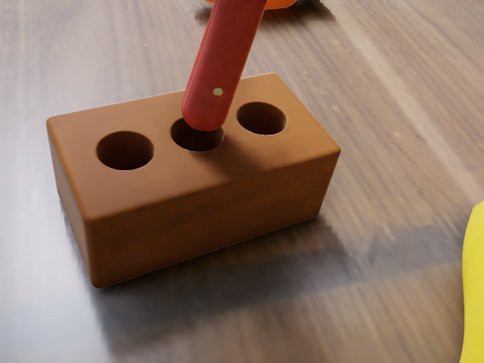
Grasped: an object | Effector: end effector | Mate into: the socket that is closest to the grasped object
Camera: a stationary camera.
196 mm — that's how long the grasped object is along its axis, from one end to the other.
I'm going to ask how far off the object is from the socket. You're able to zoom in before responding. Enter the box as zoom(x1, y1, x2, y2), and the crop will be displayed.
zoom(90, 0, 300, 210)
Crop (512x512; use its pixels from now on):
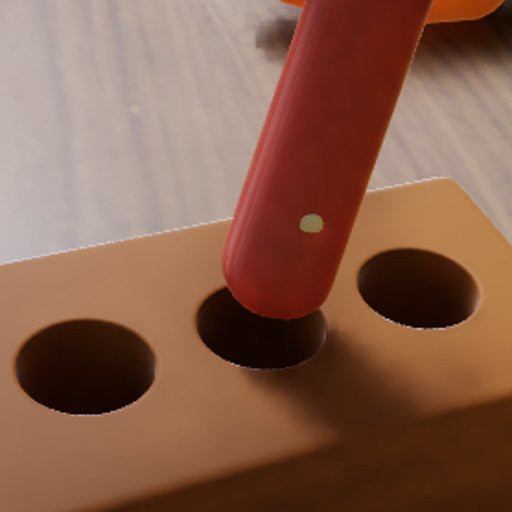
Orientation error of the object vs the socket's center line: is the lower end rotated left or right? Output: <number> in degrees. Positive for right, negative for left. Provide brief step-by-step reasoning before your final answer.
Lower end at (265, 302)
30 mm back along its center line: (330, 131)
If it were straight, that would be at (279, 133)
The difference has a component of 51.1 px right
At about 7.36 px/mm, that's 51.1 / 7.36 = 6.9 mm
Its rear end leans asin(6.9 / 30) = 13° that way, so its lower end points left
=> -13
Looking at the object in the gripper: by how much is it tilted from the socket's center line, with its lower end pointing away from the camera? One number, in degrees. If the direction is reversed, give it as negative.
-7
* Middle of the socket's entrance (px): (262, 324)
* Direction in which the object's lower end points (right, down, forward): [-0.35, 0.72, 0.60]
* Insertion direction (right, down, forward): [-0.12, 0.68, 0.72]
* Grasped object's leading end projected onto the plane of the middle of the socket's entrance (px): (263, 325)
